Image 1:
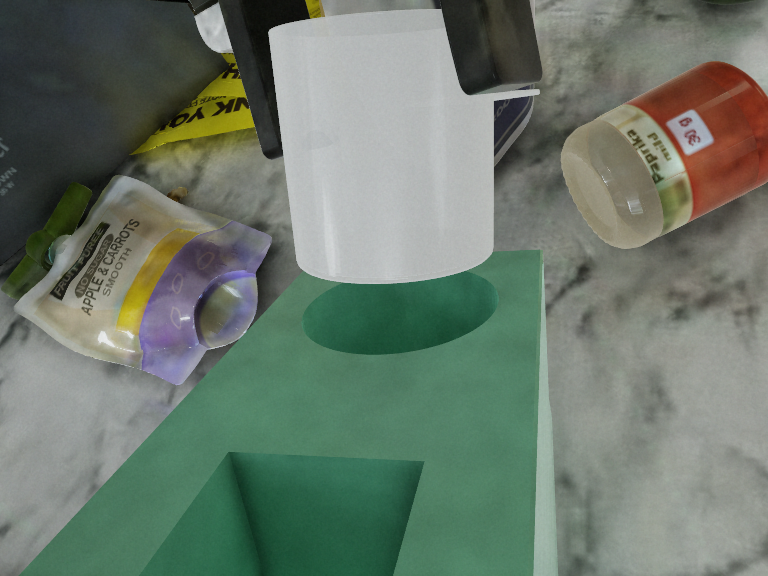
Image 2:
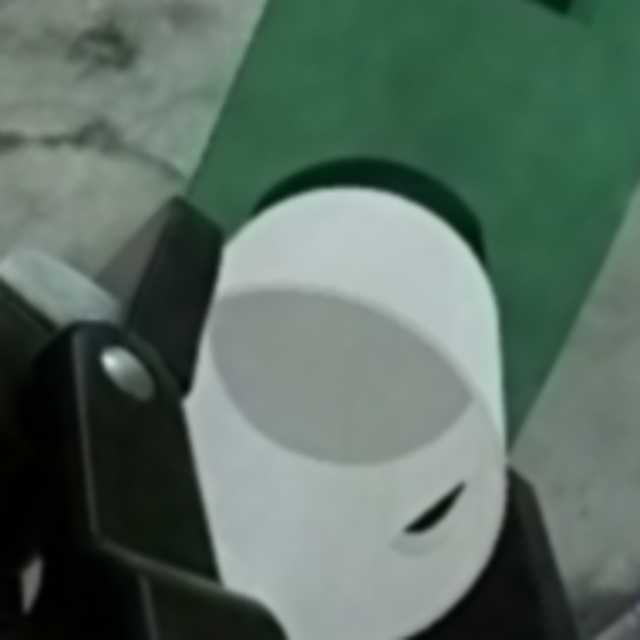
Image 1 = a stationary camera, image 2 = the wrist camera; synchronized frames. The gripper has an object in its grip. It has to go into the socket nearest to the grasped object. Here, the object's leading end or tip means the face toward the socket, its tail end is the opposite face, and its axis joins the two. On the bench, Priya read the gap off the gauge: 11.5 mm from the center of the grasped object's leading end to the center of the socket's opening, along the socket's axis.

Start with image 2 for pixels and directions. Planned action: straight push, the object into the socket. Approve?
Not yet. Swing the object's tail end 5° right and 4° up in the image, pivoting on its leading end. Move the object 0.9 mm right and 1.8 mm up in the image. Then slide it straight in.
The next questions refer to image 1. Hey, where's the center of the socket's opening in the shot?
[399, 304]
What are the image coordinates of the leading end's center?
[394, 255]
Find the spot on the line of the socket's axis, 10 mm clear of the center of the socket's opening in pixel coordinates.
[393, 264]
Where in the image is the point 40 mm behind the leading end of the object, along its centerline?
[383, 70]
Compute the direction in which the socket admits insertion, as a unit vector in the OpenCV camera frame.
[0.14, 0.91, 0.38]
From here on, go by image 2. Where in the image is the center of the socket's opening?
[357, 302]
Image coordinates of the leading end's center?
[348, 332]
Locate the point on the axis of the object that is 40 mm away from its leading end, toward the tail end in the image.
[304, 450]
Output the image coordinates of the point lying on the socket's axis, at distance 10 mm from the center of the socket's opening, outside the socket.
[355, 318]
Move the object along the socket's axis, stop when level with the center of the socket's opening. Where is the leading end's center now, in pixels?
[351, 313]
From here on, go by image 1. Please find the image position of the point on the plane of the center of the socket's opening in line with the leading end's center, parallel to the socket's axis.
[401, 300]
